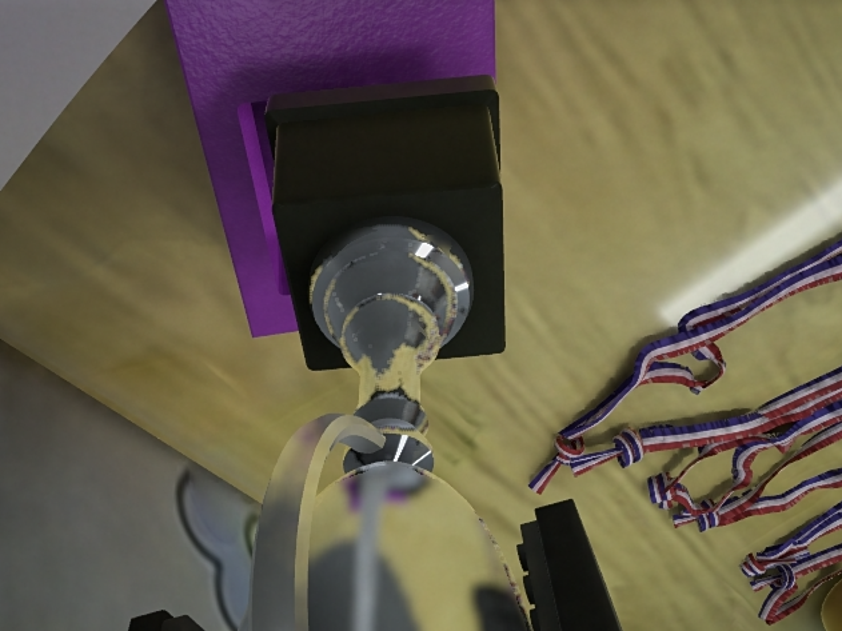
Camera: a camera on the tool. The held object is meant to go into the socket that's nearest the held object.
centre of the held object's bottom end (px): [392, 193]
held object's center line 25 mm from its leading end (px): [395, 256]
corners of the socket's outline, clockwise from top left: [235, 104], [454, 76], [463, 269], [279, 296]
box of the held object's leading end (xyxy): [266, 73, 499, 294]
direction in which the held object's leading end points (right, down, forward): [-0.06, -0.63, 0.78]
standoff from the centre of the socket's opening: 27.5 mm
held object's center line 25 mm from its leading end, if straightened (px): [407, 254]

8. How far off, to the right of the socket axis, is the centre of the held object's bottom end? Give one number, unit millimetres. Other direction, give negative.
7.8

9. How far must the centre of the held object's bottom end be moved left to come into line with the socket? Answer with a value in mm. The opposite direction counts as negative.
7.8

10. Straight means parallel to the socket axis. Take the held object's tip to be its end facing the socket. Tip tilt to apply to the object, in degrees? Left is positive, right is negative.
+5°

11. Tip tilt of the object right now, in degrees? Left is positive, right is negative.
-5°

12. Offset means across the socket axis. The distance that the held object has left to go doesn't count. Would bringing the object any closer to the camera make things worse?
Yes

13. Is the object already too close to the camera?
Yes
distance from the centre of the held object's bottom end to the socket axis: 16.2 mm
